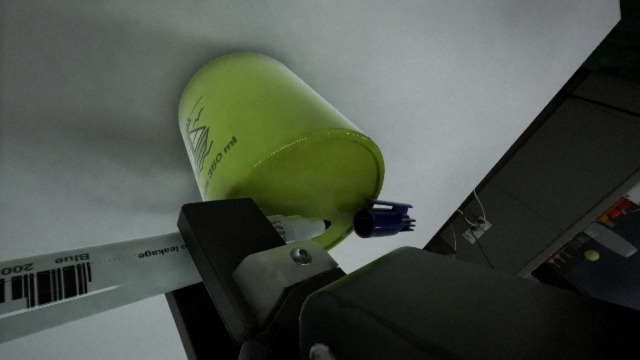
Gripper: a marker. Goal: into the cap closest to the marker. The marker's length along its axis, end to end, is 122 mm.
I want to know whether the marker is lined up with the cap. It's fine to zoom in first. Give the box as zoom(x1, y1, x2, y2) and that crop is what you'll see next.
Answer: zoom(270, 150, 420, 300)
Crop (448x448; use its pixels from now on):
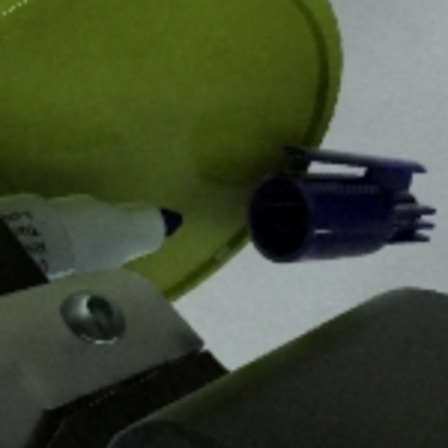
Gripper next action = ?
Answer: Swing the marker's tail end 7.7 degrees toward the top of the picture and 6.8 degrees to the far side, pivoting on its leading end. Then guide it straight in.
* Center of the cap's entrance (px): x=278, y=217
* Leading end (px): x=179, y=219
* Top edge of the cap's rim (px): x=276, y=177
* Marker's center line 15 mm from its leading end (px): x=109, y=235
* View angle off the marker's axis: 41.1 degrees
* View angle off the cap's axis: 40.3 degrees
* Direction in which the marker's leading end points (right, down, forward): [0.67, -0.03, 0.74]
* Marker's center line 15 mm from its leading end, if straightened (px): x=100, y=220
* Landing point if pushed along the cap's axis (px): x=279, y=216
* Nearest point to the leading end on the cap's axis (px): x=178, y=219
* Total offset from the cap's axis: 0.03 cm
